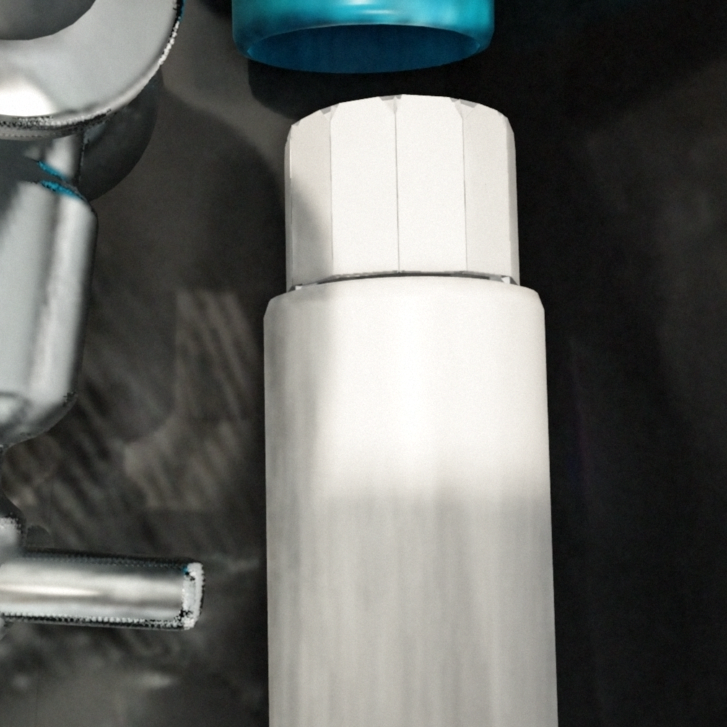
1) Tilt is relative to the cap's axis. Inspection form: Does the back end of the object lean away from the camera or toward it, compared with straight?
The back end leans 14.7° toward the camera.
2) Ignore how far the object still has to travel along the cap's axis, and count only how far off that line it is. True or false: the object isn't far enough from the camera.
True
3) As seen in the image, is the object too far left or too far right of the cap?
Too far right
